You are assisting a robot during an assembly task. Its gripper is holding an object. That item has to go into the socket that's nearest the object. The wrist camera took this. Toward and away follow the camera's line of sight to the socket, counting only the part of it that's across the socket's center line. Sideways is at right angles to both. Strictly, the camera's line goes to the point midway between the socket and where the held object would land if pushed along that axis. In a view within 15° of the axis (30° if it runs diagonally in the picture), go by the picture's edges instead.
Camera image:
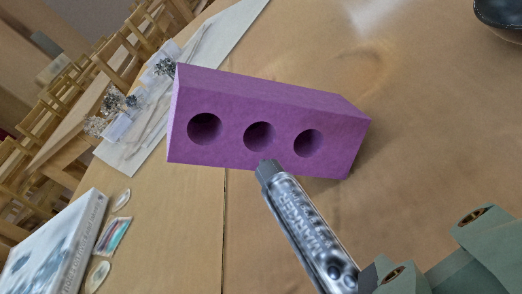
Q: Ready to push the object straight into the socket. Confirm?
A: No. Swing the object's back end 6 degrees left and 17 degrees closer to the camera, pivoting on its leading end. Move the object 5 mm right and 3 mm farther from the camera. Then guide it straight in.
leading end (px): (261, 160)
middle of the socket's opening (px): (259, 136)
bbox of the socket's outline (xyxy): [243, 121, 276, 151]
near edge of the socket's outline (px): (253, 123)
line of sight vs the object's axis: 52 degrees
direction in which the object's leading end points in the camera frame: [-0.43, -0.64, 0.64]
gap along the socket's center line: 28 mm
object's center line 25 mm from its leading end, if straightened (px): (273, 186)
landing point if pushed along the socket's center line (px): (250, 136)
